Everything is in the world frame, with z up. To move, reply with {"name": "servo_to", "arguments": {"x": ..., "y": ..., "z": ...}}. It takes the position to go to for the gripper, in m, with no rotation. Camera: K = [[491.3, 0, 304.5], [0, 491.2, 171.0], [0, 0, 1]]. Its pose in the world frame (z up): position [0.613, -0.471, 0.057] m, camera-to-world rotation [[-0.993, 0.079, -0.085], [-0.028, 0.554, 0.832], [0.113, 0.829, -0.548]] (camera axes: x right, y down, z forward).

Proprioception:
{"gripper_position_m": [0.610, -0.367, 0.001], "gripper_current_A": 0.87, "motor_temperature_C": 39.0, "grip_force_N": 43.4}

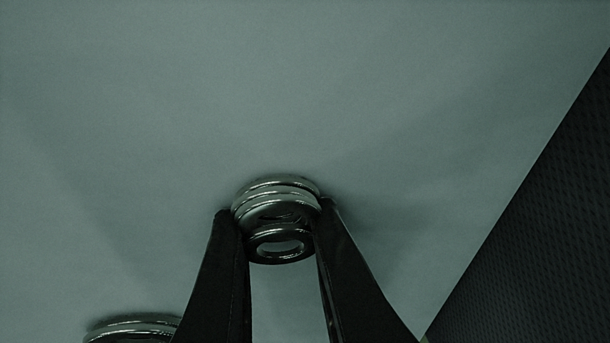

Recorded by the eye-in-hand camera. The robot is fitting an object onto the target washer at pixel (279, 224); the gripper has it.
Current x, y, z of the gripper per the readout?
[0.610, -0.367, 0.001]

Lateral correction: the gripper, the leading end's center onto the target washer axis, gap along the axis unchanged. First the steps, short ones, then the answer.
Now at [0.610, -0.367, 0.001]
Move by [0.000, -0.008, 0.000]
x: 0.610 + 0.000 = 0.610
y: -0.367 - 0.008 = -0.375
z: 0.001 + 0.000 = 0.001
=> {"name": "servo_to", "arguments": {"x": 0.610, "y": -0.375, "z": 0.001}}
